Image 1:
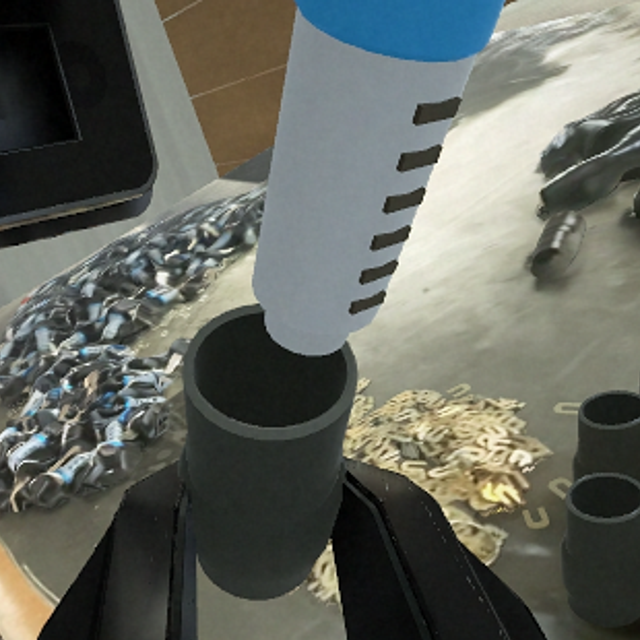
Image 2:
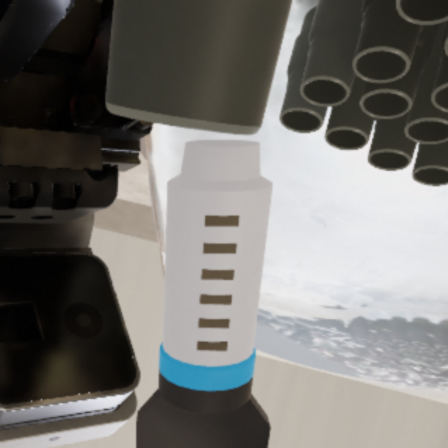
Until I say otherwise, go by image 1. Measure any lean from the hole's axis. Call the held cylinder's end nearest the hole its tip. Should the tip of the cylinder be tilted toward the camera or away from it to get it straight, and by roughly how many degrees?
Away from the camera, 5°

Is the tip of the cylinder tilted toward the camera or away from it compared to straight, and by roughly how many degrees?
Toward the camera, 5°

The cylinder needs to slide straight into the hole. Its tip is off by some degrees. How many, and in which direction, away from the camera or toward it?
5 degrees, toward the camera.

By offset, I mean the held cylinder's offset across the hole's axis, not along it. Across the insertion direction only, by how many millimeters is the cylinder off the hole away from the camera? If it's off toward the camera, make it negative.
+5 mm

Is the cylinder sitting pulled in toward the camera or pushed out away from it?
Pushed out away from the camera, 5 mm.

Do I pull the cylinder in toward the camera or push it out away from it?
Pull it in toward the camera, 5 mm.

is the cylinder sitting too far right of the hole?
yes

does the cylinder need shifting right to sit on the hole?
no

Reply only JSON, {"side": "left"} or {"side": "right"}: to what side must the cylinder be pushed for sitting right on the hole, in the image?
{"side": "left"}

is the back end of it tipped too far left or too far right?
right

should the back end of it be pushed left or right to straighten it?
left
